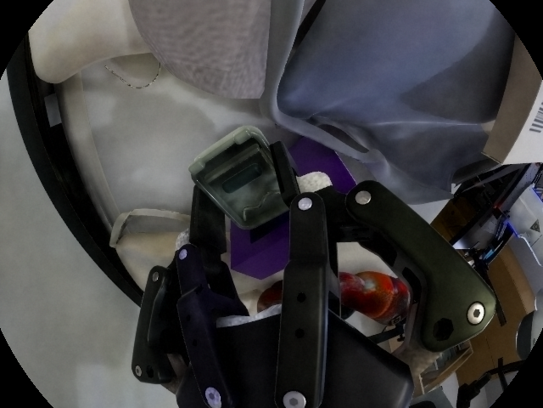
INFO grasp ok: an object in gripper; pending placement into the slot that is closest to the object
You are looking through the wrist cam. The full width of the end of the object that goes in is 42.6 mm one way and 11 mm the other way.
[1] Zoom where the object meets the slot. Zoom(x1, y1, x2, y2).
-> zoom(130, 90, 320, 280)
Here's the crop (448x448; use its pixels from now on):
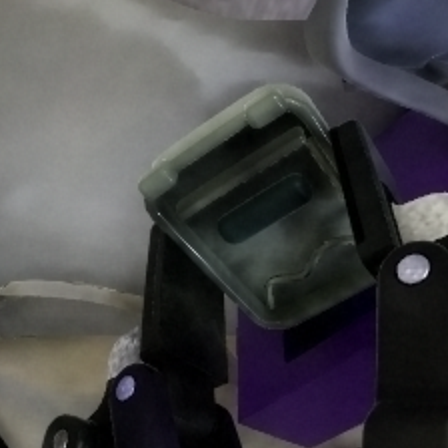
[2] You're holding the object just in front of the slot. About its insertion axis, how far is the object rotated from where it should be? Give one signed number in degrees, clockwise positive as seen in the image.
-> -6°
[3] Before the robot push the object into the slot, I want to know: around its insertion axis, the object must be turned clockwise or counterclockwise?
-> Clockwise
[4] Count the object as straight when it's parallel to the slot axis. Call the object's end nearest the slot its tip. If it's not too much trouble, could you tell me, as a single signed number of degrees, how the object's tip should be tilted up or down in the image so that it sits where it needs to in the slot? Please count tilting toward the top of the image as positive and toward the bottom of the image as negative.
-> +13°
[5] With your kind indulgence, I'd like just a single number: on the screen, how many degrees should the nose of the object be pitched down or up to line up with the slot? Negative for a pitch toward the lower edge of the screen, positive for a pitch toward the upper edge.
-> +13°
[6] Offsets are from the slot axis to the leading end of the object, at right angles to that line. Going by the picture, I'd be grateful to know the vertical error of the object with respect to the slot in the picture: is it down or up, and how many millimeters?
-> Up, 3 mm
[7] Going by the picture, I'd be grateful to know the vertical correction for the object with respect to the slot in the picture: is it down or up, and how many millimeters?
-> Down, 3 mm
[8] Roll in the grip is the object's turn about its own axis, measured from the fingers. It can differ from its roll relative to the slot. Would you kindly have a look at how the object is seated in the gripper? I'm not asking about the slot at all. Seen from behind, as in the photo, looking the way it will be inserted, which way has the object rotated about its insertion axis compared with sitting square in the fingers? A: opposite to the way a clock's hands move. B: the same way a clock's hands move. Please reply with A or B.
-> A
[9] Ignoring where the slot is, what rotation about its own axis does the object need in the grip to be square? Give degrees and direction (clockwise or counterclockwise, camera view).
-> 6° clockwise
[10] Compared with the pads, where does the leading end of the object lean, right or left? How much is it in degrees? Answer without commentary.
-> 2 degrees right
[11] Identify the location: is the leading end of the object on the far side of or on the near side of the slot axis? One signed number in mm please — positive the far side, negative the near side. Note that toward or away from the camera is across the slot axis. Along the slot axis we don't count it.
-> 2
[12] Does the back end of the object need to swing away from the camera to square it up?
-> Yes
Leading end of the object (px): [336, 291]
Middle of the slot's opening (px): [340, 309]
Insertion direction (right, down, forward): [0.65, 0.47, 0.59]
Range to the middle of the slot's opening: 13.1 cm
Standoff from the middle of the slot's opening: 3 mm
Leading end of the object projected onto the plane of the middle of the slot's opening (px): [344, 296]
